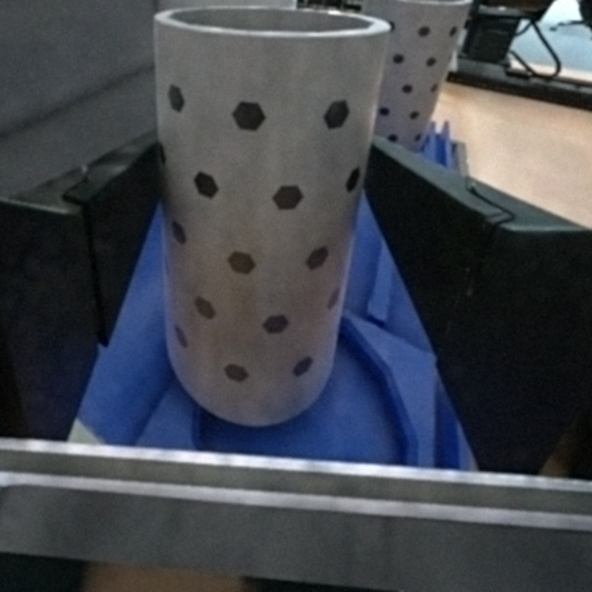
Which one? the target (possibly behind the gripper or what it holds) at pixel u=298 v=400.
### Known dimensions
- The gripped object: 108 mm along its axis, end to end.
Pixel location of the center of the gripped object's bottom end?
(248,322)
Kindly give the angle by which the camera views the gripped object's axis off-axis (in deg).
37 degrees
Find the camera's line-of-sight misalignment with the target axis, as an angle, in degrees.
24 degrees
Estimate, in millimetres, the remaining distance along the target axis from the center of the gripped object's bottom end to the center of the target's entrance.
6 mm
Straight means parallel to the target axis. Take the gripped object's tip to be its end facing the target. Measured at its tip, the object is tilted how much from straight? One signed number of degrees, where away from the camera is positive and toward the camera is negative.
-7°
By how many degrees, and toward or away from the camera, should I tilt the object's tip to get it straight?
7 degrees, away from the camera.
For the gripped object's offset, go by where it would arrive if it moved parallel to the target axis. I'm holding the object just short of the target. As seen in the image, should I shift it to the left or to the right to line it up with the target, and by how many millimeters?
To the right, 20 mm
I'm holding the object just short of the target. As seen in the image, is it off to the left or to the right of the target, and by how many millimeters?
To the left, 20 mm
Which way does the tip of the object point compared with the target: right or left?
Right
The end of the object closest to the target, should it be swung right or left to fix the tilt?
It should be swung left.
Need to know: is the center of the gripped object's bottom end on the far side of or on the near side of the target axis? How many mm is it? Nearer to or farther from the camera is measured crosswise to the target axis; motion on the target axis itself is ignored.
far side, 14 mm
